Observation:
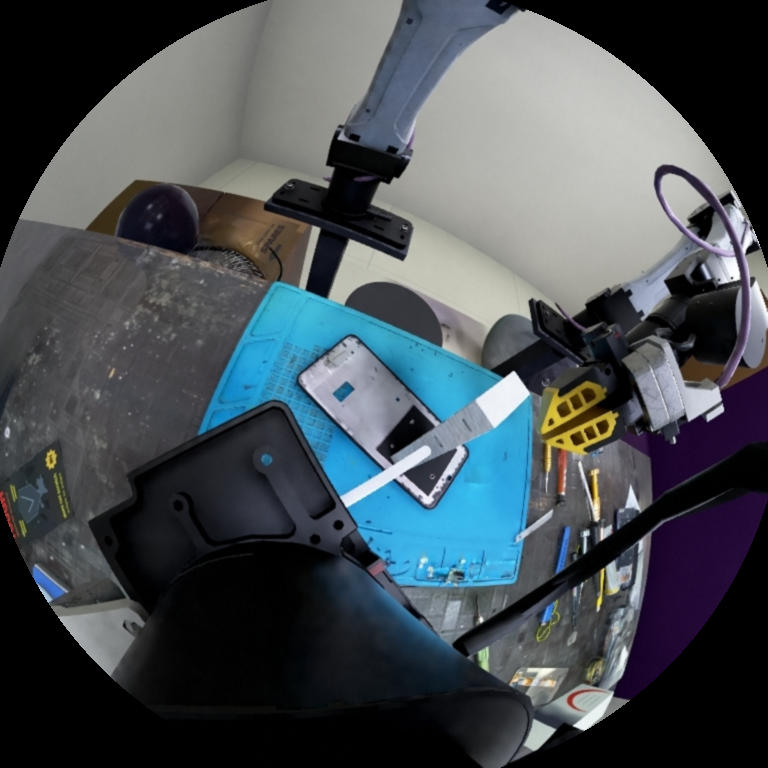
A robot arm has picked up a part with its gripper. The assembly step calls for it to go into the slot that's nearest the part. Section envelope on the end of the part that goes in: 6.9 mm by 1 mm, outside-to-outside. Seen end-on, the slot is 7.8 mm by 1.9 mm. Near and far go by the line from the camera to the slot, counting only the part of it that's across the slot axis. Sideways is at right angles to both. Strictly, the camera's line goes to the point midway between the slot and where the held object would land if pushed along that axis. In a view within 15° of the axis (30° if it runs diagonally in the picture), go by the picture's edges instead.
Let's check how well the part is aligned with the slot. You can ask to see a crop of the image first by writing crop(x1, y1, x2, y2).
crop(370, 380, 470, 480)
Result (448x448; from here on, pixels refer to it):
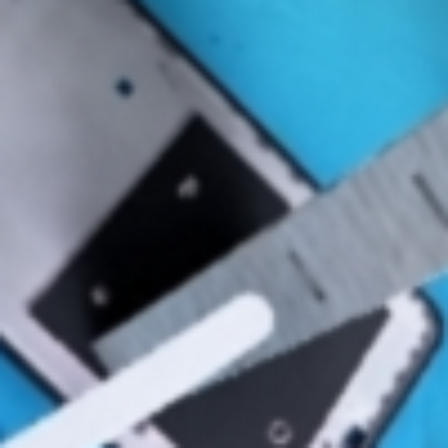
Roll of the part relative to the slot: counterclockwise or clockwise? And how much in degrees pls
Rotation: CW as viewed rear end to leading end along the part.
Unclear from this view: somewhere between 24° clockwise and 14° counterclockwise. I'd look again from closer, or from another side.
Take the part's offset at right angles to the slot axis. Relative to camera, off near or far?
Far
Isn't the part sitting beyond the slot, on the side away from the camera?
Yes
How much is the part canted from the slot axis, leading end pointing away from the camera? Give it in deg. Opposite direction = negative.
-10
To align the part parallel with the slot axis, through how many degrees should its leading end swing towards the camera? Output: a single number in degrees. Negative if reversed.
-10
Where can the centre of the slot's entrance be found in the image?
(306, 276)
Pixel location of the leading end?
(268, 306)
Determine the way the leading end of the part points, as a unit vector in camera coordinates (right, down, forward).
[0.83, -0.44, 0.34]
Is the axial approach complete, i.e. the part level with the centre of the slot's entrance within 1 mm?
No
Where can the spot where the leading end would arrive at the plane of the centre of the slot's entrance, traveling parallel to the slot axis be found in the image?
(296, 285)
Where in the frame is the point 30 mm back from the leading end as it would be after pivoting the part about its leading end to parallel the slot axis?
(96, 426)
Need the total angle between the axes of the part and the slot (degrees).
10°
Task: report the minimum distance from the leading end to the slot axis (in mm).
3 mm
